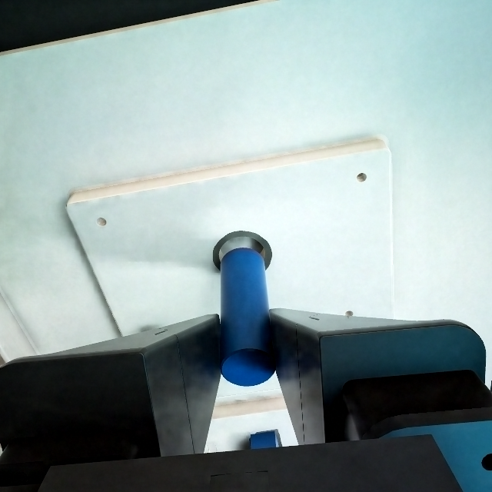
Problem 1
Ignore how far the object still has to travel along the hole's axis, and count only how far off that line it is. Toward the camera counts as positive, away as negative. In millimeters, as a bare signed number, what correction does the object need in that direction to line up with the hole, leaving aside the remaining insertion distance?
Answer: 2
